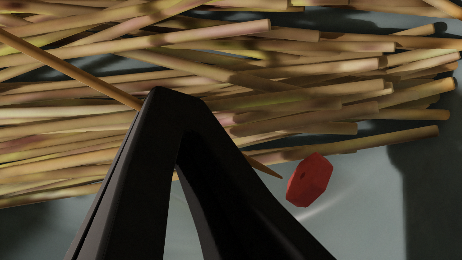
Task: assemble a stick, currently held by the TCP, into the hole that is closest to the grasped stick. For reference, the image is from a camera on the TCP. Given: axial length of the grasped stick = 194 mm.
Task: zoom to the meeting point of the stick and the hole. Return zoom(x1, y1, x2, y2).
zoom(230, 130, 330, 230)
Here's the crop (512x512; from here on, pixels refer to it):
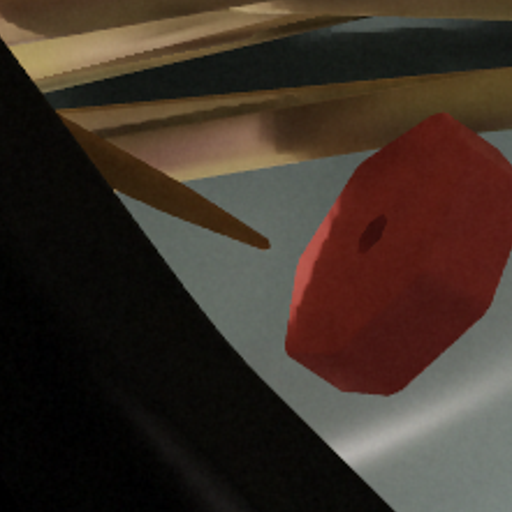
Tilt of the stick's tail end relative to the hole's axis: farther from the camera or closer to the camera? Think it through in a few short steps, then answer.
If it were straight, the stick would be seen about 69° from end-on
It's seen about 63° from end-on
Its tail end leans 69 - 63 = 6° closer to the camera, so its leading end points farther from the camera
Answer: closer
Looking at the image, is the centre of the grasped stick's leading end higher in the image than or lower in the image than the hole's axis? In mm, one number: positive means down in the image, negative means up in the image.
+3.5
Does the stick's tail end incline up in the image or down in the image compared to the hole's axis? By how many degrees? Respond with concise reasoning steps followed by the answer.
Leading end at (270, 247)
10 mm back along its center line: (112, 167)
If it were straight, that would be at (117, 143)
The difference has a component of 21.7 px down in the image
At about 19.7 px/mm, that's 21.7 / 19.7 = 1.1 mm
Its tail end leans asin(1.1 / 10) = 6° that way, so its leading end points up in the image
Answer: down, 6°
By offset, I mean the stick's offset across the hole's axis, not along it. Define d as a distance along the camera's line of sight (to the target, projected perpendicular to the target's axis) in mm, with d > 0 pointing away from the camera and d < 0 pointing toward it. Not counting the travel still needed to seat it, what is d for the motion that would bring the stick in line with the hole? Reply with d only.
-2.9
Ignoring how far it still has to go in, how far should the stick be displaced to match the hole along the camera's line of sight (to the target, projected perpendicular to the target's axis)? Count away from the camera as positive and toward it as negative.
-2.9 mm
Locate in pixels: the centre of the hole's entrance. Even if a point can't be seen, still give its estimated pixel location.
(372, 234)
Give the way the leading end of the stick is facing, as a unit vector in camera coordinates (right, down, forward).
[0.83, 0.44, 0.34]
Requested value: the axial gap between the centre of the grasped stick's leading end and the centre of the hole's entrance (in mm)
3.0 mm
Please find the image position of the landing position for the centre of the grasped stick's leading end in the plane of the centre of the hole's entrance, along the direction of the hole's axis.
(316, 277)
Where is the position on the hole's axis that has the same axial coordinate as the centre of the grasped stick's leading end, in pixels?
(326, 202)
